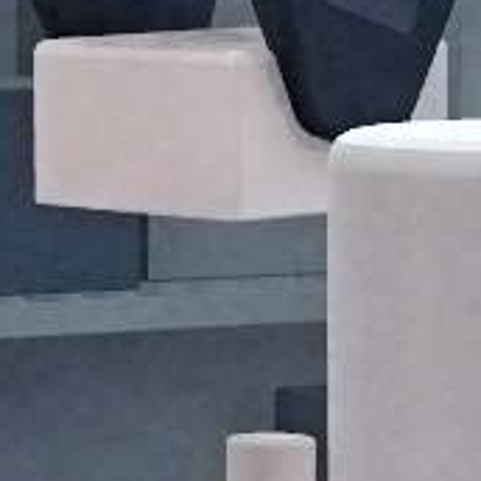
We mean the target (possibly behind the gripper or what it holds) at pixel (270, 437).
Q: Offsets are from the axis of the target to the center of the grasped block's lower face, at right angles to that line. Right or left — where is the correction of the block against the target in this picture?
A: Right
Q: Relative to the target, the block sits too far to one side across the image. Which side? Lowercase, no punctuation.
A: left
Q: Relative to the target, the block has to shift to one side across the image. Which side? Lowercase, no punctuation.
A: right
